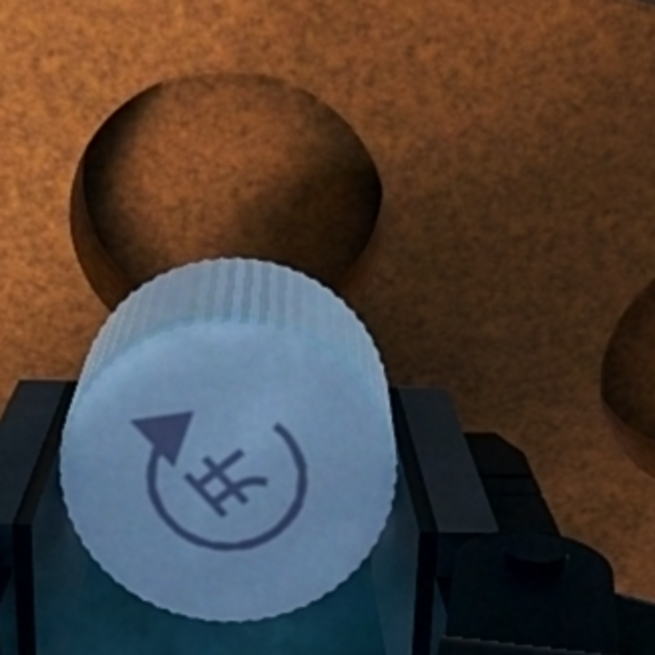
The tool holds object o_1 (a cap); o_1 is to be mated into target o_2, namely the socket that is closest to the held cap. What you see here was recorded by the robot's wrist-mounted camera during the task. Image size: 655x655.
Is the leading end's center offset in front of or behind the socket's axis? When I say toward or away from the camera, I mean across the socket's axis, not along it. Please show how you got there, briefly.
Leading end at [234, 403], socket at [227, 223]
Gap along the axis ≈ 24.0 mm
Pushed straight in, it lands at [244, 300]
Its miss has a component of 74.2 px away from the viewer
Scale that way ≈ 7.81 px/mm
Offset = 74.2 / 7.81 = 9.5 mm
Answer: behind

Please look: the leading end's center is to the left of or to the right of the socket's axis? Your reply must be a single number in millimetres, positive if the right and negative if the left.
3.0

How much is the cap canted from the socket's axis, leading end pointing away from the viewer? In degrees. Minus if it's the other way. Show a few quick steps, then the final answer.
If it were straight, the cap would be seen about 31° from end-on
It's seen about 22° from end-on
Its rear end leans 31 - 22 = 9° toward the viewer, so its leading end points away from the viewer
Answer: 9

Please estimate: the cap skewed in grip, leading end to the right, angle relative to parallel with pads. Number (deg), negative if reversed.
1
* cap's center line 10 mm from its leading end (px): [230, 442]
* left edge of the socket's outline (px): [69, 205]
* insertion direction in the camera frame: [0.05, -0.49, 0.87]
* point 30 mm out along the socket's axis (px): [210, 348]
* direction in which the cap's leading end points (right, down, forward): [0.04, -0.35, 0.94]
